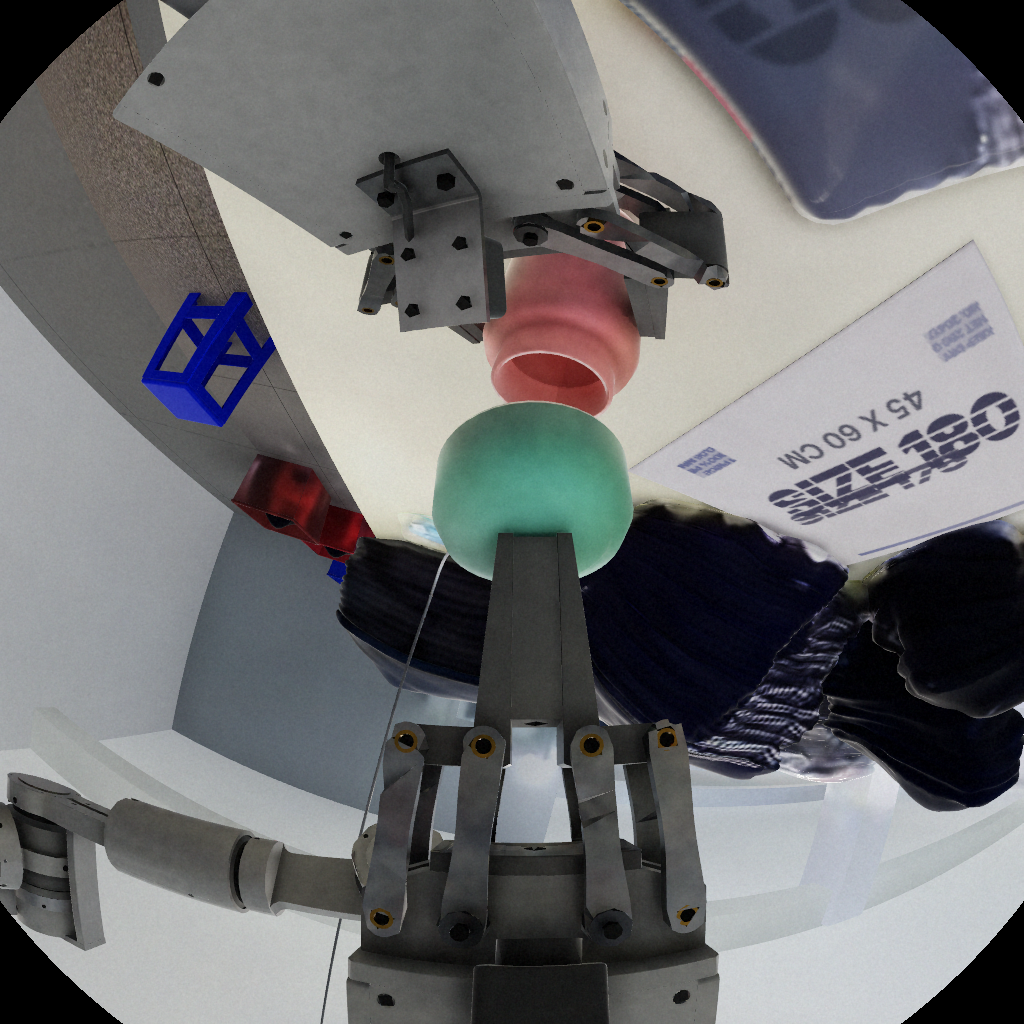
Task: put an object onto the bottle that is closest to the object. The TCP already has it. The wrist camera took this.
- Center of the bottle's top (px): [550, 390]
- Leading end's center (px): [531, 470]
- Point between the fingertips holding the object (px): [534, 557]
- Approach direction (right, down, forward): [0.22, -0.91, 0.35]
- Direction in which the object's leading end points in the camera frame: [0.02, -0.78, 0.63]
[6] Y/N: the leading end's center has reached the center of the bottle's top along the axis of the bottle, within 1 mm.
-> No
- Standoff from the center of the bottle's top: 47.1 mm
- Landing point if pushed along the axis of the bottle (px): [553, 378]
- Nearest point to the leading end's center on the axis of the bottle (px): [529, 479]
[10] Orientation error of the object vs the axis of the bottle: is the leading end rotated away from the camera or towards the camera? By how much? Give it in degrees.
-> 19° away
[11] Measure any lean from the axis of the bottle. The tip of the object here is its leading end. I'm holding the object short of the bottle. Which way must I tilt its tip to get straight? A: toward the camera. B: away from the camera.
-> A
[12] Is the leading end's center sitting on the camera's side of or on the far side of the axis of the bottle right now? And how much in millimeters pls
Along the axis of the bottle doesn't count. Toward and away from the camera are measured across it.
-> 8.9 mm to the camera's side
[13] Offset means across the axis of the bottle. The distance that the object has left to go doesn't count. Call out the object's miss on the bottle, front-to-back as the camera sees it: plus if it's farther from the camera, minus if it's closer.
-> -8.9 mm
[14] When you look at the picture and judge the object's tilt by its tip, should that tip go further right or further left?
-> The tip should go further right.
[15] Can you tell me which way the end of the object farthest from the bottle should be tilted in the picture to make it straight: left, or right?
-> Left
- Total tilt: 21°
